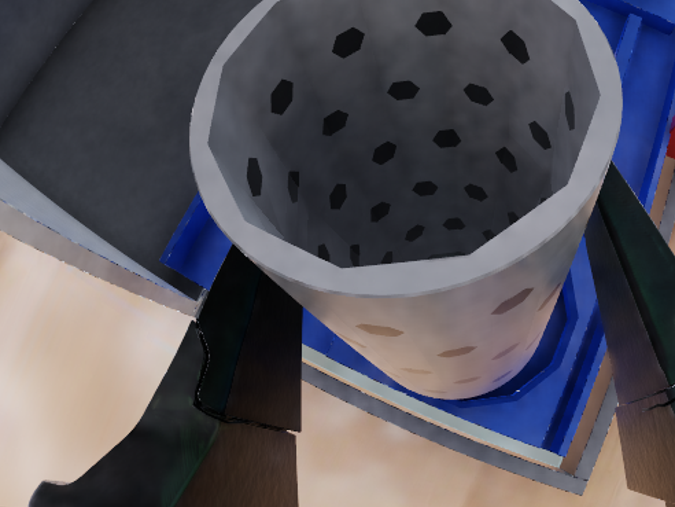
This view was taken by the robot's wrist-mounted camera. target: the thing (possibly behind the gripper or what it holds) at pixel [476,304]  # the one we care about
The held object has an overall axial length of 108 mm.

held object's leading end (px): (451, 306)
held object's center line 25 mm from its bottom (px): (445, 281)
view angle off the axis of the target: 10°
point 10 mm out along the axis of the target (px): (479, 298)
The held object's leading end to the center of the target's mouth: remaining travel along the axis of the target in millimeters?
Unclear when looking along the axis: probably 0 to 9 mm. A look from the side would help.
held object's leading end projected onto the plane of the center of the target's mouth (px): (451, 309)
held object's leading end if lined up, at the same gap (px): (478, 300)
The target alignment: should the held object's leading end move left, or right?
right
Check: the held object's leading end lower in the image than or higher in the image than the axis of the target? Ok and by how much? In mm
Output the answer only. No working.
1.9 mm lower
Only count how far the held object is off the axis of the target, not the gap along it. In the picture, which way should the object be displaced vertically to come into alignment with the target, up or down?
Up
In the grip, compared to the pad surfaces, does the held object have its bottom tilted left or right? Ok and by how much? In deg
0°
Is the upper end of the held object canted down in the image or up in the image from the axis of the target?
up
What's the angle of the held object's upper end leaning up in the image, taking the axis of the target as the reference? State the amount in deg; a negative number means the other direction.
6
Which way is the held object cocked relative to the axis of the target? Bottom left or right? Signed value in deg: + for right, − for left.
6
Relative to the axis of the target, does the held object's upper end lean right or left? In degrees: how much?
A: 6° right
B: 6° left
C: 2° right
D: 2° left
B
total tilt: 9°
